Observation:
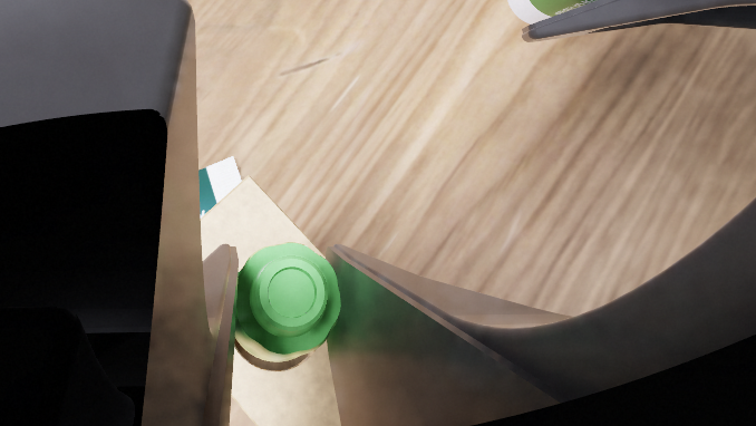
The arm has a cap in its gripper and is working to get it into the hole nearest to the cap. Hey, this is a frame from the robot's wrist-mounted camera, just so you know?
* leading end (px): (277, 309)
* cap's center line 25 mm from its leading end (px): (290, 293)
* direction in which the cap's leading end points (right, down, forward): [-0.11, 0.39, 0.92]
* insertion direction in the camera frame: [-0.05, 0.36, 0.93]
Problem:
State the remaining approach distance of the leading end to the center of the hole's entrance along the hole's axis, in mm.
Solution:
Can't tell exactly from nearly end-on: roughly 25 to 43 mm. A side view would settle it.
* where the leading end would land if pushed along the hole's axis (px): (275, 318)
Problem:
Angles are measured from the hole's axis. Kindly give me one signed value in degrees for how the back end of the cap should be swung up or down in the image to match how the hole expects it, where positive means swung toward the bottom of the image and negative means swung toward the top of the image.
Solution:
+2°
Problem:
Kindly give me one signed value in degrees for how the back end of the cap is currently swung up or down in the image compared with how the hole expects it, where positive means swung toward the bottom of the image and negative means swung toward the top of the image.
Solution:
-2°
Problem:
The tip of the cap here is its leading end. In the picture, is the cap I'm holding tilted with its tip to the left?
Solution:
Yes
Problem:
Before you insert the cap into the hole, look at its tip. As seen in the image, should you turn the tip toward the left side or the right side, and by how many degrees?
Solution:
The right side, 4 degrees
